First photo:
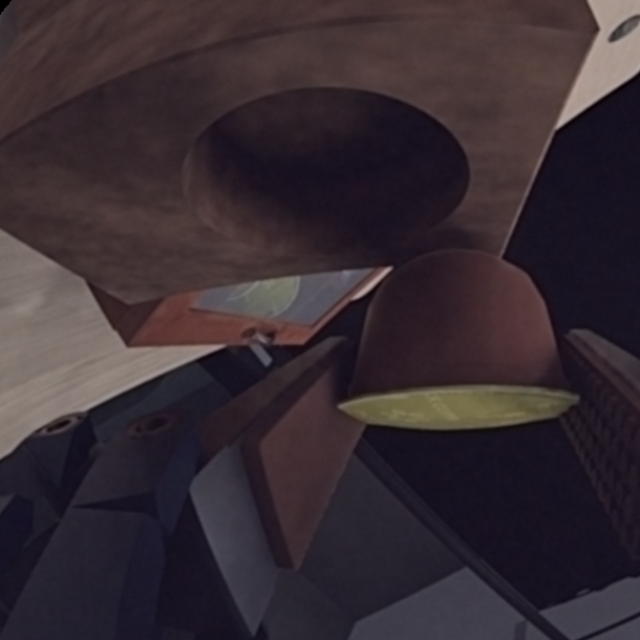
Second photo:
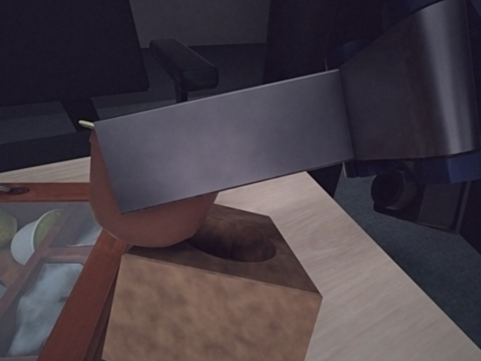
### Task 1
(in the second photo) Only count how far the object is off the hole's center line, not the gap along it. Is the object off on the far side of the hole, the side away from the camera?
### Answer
No

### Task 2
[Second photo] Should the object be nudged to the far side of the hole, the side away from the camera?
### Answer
Yes

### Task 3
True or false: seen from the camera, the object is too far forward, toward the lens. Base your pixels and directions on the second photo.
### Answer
True

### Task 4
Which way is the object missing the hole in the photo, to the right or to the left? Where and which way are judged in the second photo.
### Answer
It's missing it to the left.

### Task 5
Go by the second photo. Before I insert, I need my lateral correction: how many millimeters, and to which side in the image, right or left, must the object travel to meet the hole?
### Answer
34.3 mm, right

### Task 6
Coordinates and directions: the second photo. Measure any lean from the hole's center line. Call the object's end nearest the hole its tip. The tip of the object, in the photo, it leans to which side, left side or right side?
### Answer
left

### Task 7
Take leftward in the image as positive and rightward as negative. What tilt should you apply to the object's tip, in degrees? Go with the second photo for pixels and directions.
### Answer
-3°

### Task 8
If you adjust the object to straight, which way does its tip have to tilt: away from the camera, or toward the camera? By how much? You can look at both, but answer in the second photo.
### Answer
Away from the camera, 3 degrees

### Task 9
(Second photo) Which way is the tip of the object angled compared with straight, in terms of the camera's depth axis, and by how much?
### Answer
Toward the camera, 3°
